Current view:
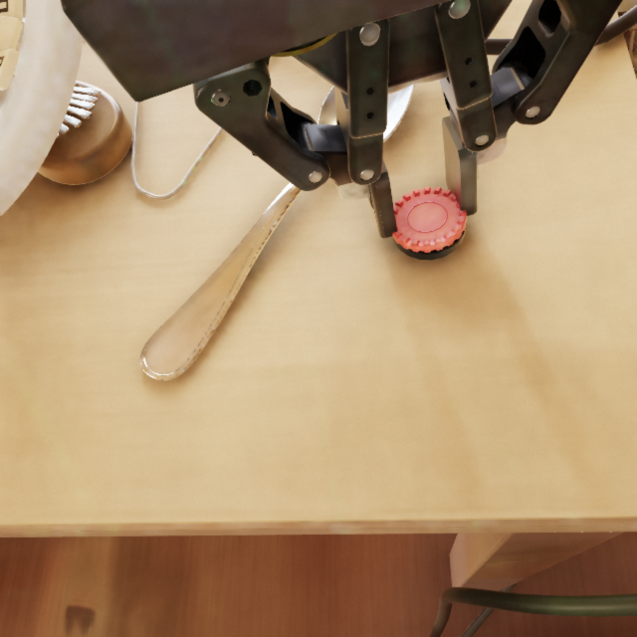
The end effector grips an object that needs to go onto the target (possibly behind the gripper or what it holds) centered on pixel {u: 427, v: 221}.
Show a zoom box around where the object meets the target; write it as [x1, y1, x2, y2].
[350, 140, 510, 300]
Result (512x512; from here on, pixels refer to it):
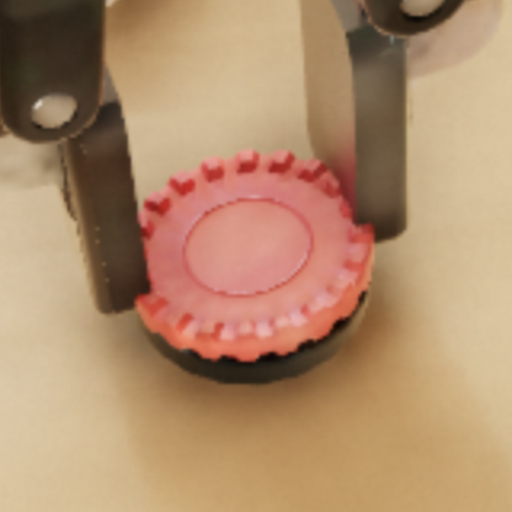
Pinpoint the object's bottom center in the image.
(249, 266)
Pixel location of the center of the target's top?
(249, 261)
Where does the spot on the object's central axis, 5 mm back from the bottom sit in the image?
(245, 241)
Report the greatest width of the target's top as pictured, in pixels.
245
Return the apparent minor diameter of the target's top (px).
199
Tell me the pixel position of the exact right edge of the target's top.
(373, 261)
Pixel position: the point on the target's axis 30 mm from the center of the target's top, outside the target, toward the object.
(252, 118)
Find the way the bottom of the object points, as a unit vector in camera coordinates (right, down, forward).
[0.24, 0.53, 0.81]
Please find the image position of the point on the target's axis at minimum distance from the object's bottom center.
(249, 247)
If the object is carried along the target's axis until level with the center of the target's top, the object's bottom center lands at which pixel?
(249, 280)
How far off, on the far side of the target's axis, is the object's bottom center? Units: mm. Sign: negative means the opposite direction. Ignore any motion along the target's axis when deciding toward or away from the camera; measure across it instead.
-3
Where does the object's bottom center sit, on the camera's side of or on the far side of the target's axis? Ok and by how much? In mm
3 mm to the camera's side
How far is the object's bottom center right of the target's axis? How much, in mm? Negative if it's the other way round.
0
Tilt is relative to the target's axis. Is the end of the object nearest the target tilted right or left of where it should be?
right
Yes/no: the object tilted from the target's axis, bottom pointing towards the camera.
yes
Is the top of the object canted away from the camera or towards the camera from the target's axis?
away
